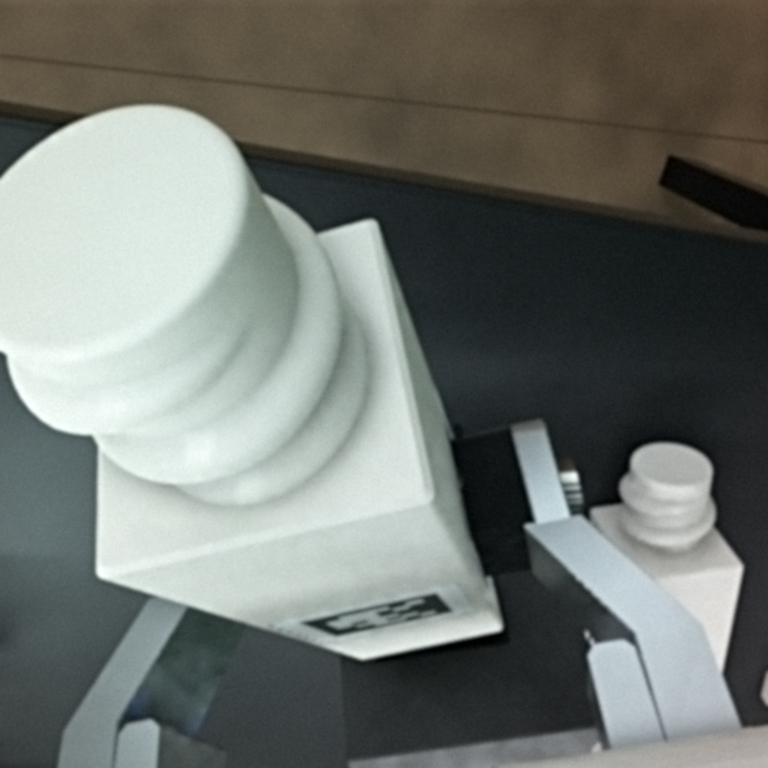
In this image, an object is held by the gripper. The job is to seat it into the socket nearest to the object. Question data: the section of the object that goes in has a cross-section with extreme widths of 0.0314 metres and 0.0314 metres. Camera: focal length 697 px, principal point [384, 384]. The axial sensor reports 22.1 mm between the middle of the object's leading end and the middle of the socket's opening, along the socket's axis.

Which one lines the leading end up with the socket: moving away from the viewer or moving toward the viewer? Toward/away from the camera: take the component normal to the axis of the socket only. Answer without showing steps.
away

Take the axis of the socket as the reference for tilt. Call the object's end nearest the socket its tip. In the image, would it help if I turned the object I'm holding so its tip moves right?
No

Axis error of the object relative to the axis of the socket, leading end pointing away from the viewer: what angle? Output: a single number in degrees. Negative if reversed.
12.6

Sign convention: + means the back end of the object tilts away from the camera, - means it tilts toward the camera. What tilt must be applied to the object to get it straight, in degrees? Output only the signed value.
+12.6

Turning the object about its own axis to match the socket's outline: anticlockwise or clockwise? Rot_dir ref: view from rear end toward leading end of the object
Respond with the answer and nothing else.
clockwise

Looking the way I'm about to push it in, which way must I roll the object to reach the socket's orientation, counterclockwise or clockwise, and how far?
Clockwise, 1.7°.

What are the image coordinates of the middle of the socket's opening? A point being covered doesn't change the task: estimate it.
[431, 585]

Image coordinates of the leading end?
[417, 571]

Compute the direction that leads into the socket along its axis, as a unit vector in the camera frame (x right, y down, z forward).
[0.05, 0.62, 0.79]

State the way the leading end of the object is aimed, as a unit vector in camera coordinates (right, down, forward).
[0.21, 0.42, 0.88]

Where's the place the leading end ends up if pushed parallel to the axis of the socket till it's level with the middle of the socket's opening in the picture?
[418, 607]

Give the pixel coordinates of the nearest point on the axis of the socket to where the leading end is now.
[431, 548]

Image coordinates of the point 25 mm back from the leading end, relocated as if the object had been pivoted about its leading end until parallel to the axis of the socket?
[415, 519]
